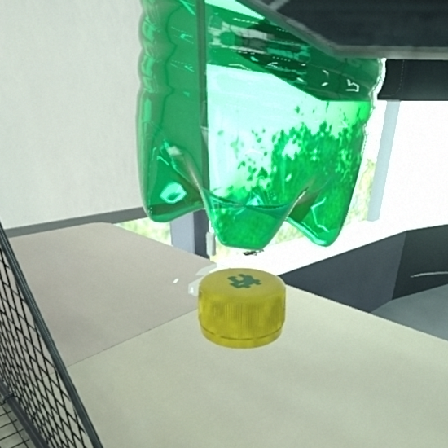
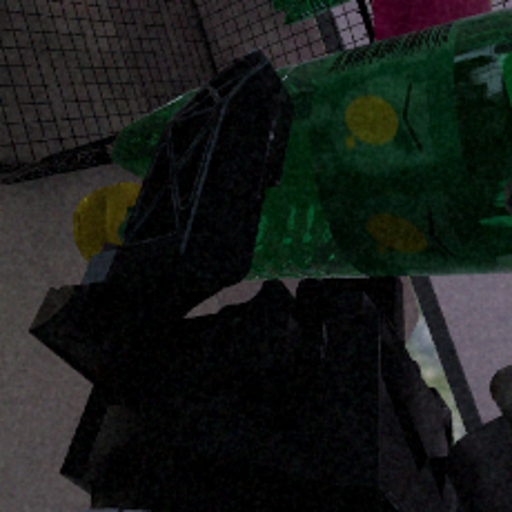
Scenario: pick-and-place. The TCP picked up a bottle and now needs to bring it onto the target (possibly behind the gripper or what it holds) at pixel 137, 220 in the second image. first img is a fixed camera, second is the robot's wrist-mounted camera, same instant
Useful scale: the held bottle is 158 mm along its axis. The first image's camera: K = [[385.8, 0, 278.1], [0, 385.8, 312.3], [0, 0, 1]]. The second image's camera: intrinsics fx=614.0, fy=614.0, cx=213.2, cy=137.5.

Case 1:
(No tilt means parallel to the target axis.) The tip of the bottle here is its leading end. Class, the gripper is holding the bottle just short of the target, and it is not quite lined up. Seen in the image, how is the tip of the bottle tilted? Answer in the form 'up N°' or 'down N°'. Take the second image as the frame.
up 7°
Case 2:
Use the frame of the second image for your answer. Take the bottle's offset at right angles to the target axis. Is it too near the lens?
Yes
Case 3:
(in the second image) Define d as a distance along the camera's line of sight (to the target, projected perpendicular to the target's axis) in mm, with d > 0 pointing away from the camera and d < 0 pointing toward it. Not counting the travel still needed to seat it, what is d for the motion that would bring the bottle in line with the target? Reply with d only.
7
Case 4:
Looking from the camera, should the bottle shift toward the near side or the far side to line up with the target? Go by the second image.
Far side
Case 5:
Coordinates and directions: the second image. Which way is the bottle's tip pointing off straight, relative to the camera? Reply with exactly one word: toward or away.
away
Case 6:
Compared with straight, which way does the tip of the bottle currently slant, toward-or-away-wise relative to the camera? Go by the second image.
Away from the camera
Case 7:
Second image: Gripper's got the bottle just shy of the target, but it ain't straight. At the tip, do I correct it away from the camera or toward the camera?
Toward
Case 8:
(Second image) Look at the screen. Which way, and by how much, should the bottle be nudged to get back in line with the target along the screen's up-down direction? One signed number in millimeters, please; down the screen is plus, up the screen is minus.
+7 mm
